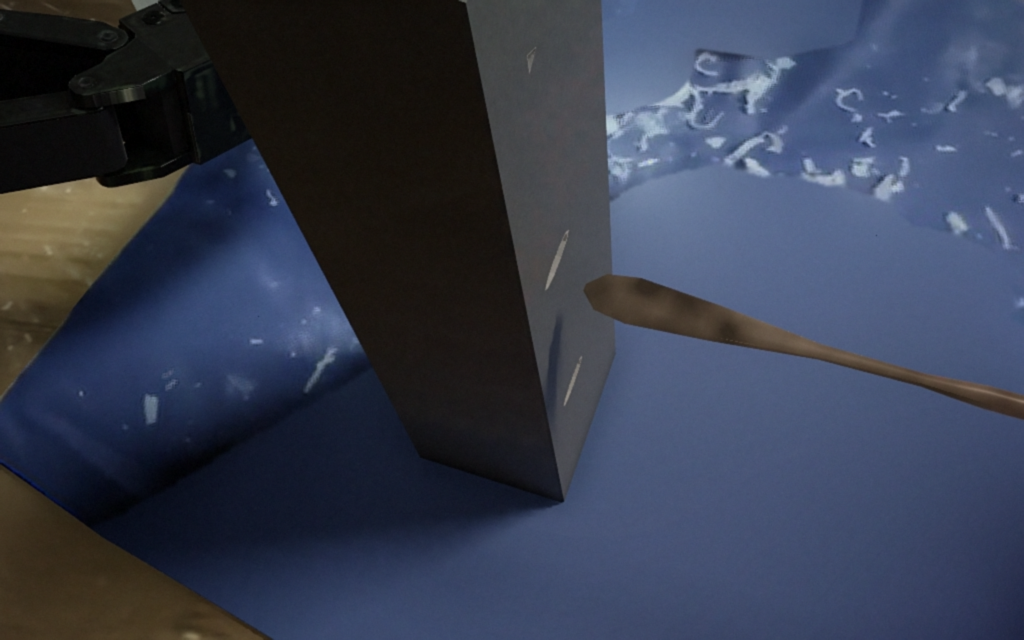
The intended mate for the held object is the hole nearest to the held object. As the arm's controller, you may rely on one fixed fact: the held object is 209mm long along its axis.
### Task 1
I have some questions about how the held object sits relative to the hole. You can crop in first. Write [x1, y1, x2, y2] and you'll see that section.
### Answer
[520, 80, 800, 360]
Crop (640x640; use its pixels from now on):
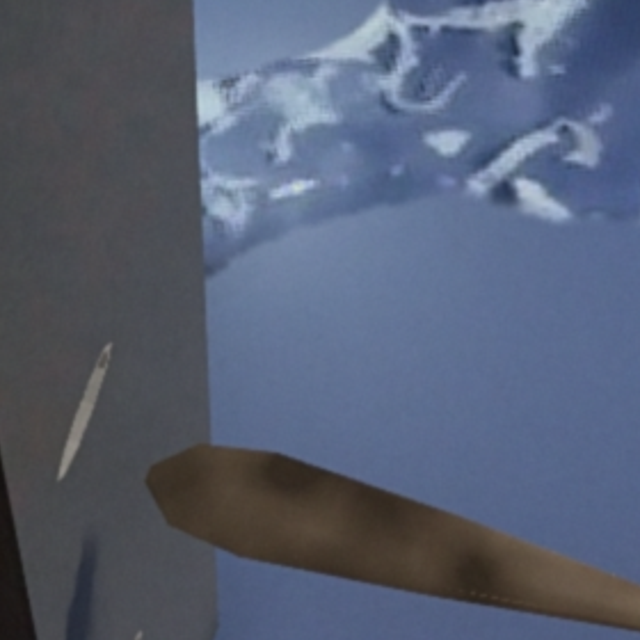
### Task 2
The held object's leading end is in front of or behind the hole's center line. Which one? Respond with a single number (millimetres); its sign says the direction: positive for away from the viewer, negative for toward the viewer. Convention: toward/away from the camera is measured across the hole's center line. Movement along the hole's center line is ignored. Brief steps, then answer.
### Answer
Leading end at [147, 474], hole at [84, 411]
Gap along the axis ≈ 4.6 mm
Pushed straight in, it lands at [91, 459]
Its miss has a component of 19.2 px away from the viewer
Scale that way ≈ 2.71 px/mm
Offset = 19.2 / 2.71 = 7.1 mm
Answer: 7.1
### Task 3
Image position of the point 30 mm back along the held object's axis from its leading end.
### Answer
[525, 576]
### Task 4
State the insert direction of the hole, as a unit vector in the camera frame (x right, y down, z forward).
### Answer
[-0.94, -0.26, 0.24]
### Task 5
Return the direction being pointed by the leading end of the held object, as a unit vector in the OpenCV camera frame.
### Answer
[-0.93, -0.26, 0.25]
